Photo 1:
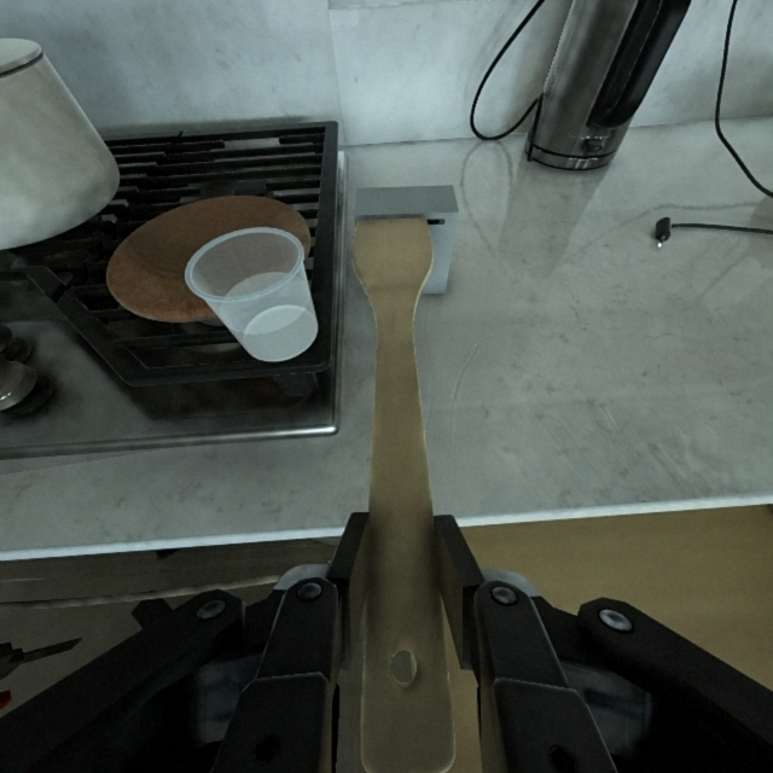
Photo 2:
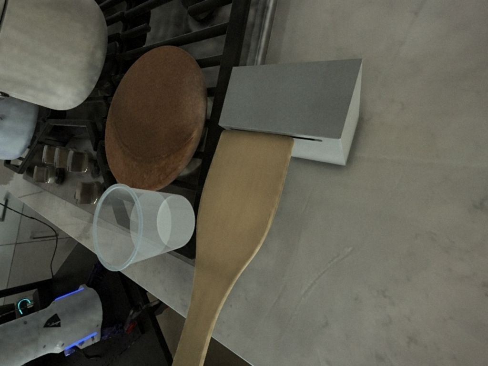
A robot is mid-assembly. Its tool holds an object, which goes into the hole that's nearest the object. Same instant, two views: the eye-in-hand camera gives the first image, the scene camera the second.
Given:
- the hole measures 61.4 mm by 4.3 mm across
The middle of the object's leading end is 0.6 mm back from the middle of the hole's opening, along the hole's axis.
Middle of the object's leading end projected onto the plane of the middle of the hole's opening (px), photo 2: (255, 131)
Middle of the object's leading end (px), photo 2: (255, 132)
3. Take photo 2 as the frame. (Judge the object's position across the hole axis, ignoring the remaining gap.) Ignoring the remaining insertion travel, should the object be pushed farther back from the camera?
No.
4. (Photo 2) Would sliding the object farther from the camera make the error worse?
Yes
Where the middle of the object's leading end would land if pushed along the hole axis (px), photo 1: (391, 219)
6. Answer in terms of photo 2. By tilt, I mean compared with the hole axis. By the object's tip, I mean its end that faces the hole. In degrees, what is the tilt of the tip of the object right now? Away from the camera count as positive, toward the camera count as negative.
+4°
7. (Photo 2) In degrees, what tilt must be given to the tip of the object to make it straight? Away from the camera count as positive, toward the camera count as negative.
-4°
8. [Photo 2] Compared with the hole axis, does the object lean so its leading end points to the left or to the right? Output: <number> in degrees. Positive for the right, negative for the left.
1
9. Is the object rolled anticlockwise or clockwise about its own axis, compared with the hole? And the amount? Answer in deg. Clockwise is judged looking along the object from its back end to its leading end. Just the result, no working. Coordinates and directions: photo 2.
Anticlockwise, 1 degree
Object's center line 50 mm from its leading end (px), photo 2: (236, 198)
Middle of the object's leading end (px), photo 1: (391, 220)
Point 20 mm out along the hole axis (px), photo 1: (404, 236)
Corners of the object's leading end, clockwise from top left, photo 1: (359, 220), (423, 216), (423, 220), (359, 223)
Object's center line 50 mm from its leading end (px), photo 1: (392, 251)
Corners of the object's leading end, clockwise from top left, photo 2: (224, 128), (291, 135), (292, 136), (226, 129)
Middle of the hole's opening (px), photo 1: (403, 222)
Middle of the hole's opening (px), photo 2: (270, 134)
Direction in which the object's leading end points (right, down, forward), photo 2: [0.28, -0.96, 0.04]
